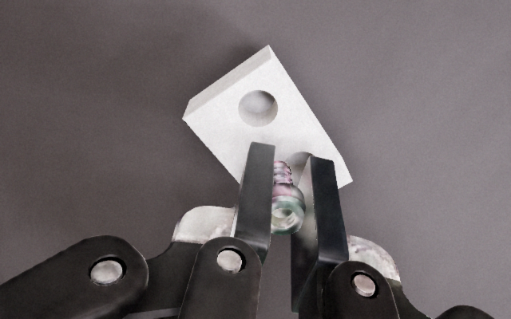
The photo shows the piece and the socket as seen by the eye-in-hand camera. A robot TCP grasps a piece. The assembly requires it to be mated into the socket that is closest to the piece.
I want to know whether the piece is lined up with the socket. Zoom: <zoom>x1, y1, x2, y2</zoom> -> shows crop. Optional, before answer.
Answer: <zoom>220, 140, 360, 280</zoom>
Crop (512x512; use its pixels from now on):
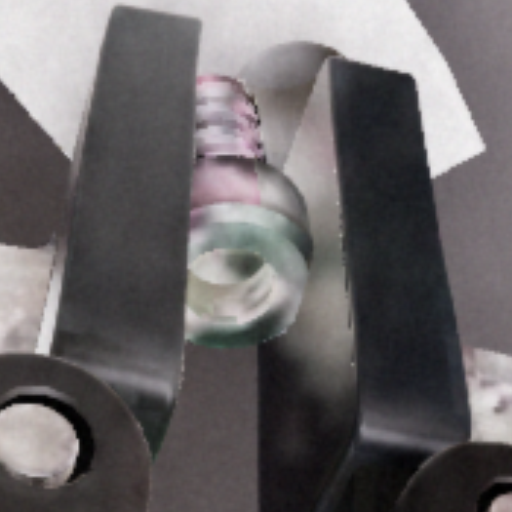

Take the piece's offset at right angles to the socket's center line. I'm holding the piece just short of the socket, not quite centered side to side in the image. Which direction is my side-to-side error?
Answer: Leftward.

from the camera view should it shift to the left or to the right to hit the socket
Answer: to the right

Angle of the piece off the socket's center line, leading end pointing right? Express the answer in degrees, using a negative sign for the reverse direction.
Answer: +1

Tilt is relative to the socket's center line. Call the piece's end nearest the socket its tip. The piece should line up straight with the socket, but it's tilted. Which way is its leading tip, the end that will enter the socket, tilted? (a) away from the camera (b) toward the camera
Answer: a

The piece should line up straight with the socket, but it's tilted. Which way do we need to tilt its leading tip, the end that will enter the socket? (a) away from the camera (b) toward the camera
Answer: b

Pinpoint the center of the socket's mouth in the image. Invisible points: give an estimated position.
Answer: (295, 98)

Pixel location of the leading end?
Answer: (212, 114)

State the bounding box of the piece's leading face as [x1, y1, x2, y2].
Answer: [166, 74, 258, 153]

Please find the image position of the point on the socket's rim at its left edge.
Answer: (229, 110)

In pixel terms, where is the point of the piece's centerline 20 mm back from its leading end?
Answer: (226, 255)

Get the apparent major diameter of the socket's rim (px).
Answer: 134 px

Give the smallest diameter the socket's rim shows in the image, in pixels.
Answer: 111 px

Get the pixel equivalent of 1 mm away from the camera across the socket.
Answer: 9.6

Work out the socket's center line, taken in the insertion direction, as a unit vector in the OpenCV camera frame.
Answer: [-0.02, -0.52, 0.85]

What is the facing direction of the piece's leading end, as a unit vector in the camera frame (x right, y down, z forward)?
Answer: [0.01, -0.48, 0.88]

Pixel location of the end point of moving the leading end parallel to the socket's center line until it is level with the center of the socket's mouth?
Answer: (211, 108)

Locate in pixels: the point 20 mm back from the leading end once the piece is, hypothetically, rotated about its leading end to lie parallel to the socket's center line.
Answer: (233, 265)

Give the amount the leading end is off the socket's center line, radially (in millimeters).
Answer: 7.3 mm
